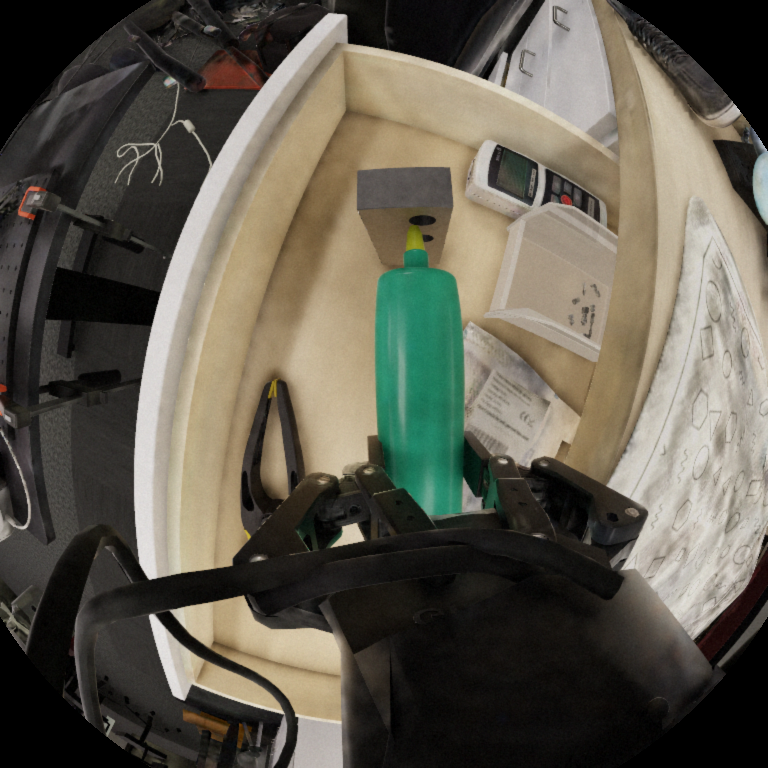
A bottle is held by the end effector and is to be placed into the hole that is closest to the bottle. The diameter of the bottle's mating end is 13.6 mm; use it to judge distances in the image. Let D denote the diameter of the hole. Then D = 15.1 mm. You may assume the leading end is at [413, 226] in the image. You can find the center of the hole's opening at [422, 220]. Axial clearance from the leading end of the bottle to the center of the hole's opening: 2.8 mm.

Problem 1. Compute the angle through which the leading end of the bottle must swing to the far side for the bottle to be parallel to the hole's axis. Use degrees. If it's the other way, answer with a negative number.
-5
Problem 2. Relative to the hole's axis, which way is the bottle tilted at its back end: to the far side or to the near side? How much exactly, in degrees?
5 deg to the near side
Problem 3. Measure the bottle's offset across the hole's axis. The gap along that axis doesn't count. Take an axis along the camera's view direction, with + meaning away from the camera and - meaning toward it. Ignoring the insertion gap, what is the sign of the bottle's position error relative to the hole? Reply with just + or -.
+
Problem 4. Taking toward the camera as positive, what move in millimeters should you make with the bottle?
2 mm
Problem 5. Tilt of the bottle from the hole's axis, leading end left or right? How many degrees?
2 deg left
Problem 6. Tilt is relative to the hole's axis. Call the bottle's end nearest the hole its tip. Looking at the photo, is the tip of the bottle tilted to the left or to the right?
To the left.
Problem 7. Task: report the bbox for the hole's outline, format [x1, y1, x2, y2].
[408, 215, 436, 225]
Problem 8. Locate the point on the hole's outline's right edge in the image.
[436, 220]
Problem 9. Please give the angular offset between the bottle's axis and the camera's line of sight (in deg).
62
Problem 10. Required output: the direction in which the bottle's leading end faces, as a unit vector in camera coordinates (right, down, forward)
[-0.03, -1.00, -0.02]
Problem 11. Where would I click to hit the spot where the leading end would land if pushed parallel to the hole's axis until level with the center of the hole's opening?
[413, 222]
